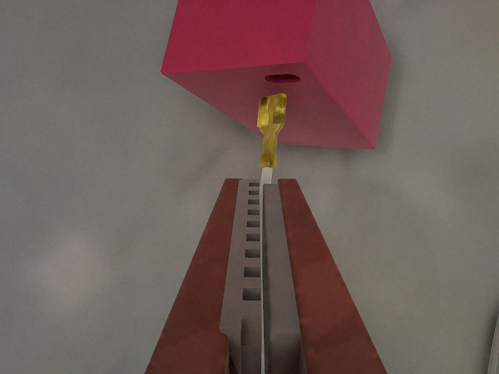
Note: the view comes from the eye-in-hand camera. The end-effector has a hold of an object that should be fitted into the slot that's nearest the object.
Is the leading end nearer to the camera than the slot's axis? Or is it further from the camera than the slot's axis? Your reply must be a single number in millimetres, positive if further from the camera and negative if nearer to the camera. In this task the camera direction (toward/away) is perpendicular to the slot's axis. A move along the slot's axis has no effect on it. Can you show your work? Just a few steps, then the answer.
Leading end at [272, 95], slot at [282, 78]
Gap along the axis ≈ 1.6 mm
Pushed straight in, it lands at [274, 88]
Its miss has a component of 11.5 px further from the camera
Scale that way ≈ 1.74 px/mm
Offset = 11.5 / 1.74 = 6.6 mm
Answer: +6.6
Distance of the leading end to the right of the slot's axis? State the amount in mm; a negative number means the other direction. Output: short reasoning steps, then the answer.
Leading end at [272, 95], slot at [282, 78]
Gap along the axis ≈ 1.6 mm
Pushed straight in, it lands at [274, 88]
Its miss has a component of 6.0 px to the left
Scale that way ≈ 4.33 px/mm
Offset = 6.0 / 4.33 = 1.4 mm
Answer: -1.4
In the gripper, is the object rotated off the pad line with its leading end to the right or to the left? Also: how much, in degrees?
2 deg right
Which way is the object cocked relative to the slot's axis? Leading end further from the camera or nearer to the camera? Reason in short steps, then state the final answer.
If it were straight, the object would be seen about 69° from end-on
It's seen about 61° from end-on
Its back end leans 69 - 61 = 8° nearer to the camera, so its leading end points further from the camera
Answer: Further
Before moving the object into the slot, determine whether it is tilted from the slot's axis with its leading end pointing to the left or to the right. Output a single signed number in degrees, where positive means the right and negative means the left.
-9
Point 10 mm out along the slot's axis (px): [273, 121]
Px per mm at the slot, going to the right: 4.5
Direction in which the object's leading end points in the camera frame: [0.05, -0.97, 0.24]
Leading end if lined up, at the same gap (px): [280, 85]
